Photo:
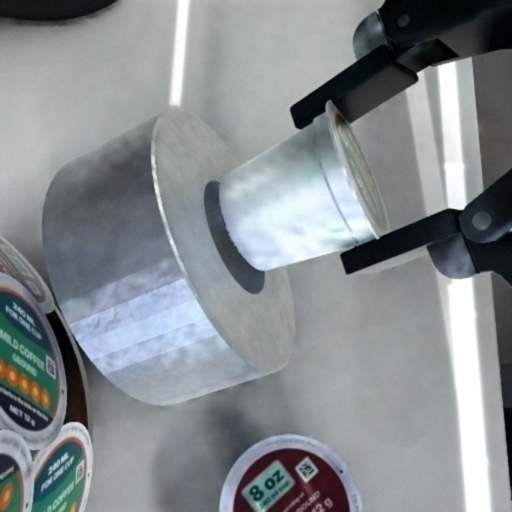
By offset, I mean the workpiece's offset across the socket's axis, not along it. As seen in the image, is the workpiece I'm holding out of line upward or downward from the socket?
upward
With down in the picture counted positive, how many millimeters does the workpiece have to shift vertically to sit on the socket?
3.1 mm
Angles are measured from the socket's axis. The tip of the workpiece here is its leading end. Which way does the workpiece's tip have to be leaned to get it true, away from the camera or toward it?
Toward
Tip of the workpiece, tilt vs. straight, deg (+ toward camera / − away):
-4°
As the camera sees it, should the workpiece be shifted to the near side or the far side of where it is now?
the near side
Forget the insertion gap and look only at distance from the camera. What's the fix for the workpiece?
Move it toward the camera.
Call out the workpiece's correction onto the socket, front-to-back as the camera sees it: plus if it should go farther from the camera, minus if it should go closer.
-5.8 mm
